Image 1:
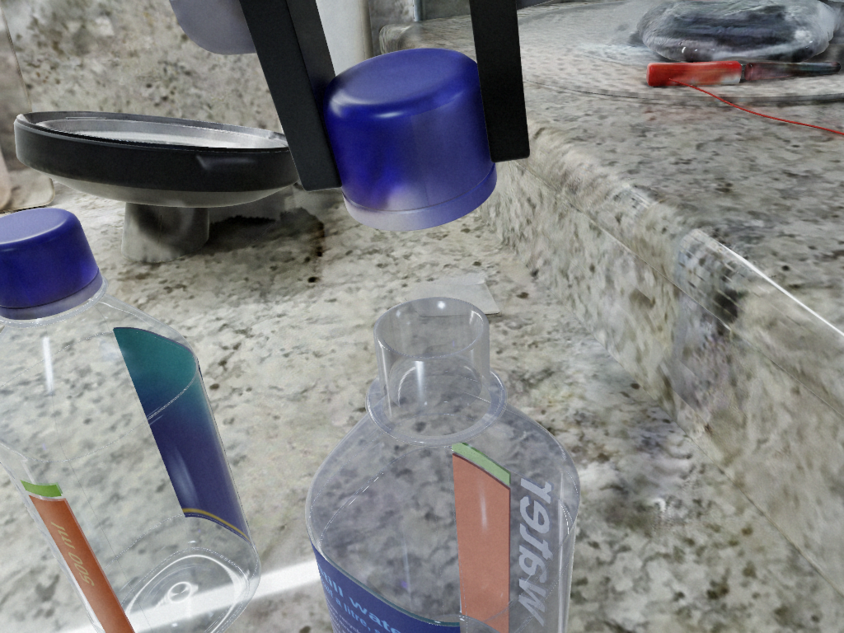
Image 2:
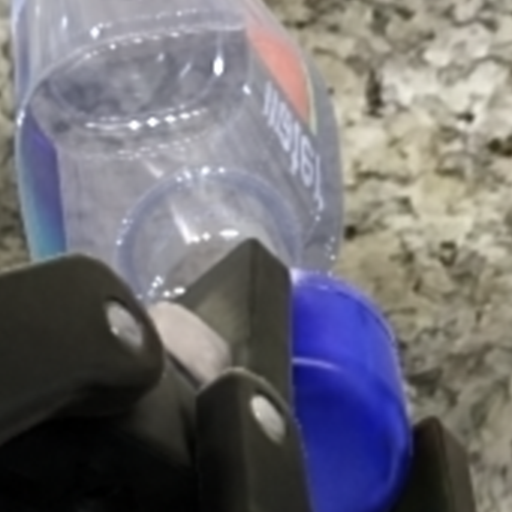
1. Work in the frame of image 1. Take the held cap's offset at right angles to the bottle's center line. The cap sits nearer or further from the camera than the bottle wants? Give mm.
Further, 5.8 mm.
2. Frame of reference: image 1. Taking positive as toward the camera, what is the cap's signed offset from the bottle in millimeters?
-5.8 mm
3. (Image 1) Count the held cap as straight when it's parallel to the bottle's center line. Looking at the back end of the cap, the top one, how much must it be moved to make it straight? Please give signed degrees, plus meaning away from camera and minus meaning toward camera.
+8°
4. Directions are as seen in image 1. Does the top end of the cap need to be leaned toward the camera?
No
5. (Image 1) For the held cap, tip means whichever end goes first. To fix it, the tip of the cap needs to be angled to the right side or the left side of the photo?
It needs to be angled to the left side.
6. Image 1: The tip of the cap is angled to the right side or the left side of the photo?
It is angled to the right side.
